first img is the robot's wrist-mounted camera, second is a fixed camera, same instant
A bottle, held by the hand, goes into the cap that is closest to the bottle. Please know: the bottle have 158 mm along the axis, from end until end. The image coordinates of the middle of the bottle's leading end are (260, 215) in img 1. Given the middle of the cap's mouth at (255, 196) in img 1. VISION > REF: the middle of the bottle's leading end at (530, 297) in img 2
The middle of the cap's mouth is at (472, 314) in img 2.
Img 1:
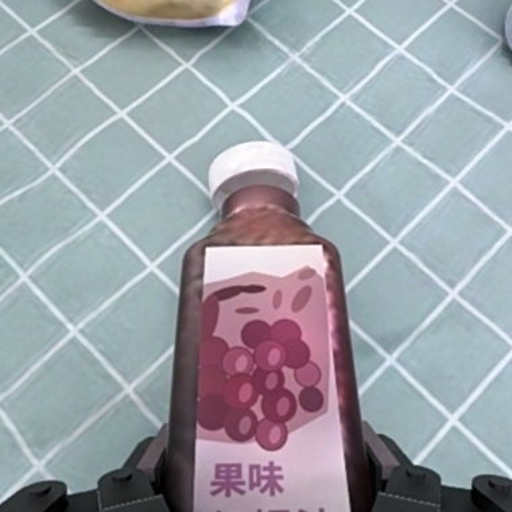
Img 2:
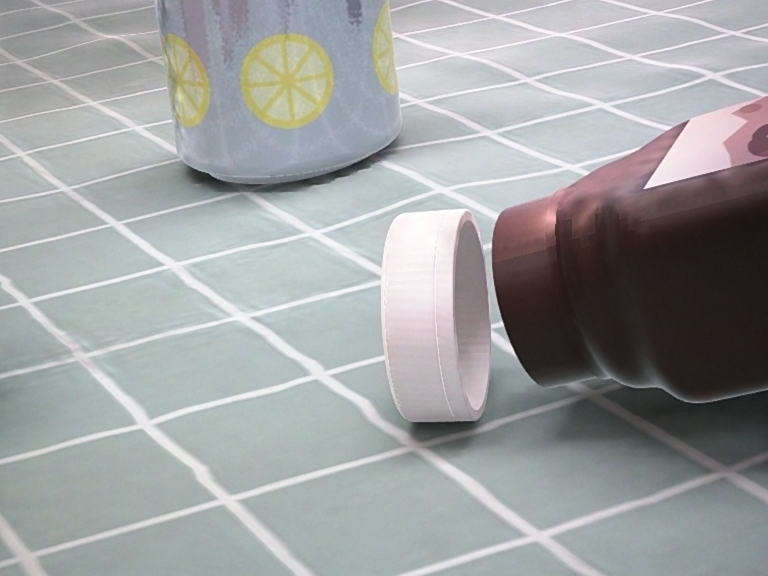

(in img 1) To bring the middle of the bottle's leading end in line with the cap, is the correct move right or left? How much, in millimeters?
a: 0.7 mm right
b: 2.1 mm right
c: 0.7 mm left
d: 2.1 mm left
c
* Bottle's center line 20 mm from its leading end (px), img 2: (628, 274)
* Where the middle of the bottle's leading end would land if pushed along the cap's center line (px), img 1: (256, 192)
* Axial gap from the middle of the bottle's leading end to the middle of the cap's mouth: 11.6 mm
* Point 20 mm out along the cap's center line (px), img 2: (575, 310)

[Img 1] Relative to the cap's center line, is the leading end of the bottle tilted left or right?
Right

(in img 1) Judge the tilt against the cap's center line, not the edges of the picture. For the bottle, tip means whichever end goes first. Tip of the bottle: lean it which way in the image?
Left

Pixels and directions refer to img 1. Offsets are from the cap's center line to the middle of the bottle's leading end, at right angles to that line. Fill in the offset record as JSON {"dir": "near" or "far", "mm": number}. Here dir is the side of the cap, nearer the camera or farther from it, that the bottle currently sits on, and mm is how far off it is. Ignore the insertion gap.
{"dir": "near", "mm": 2.9}

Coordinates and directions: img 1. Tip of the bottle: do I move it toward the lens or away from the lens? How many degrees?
Toward the lens, 15°
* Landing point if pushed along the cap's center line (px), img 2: (471, 299)
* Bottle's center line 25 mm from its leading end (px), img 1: (261, 260)
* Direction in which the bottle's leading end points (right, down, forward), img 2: [-0.88, 0.22, 0.42]
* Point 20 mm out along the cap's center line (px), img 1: (262, 235)

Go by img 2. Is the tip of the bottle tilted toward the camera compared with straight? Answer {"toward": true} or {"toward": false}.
{"toward": false}

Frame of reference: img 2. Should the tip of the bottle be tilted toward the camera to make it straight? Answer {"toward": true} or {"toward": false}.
{"toward": true}
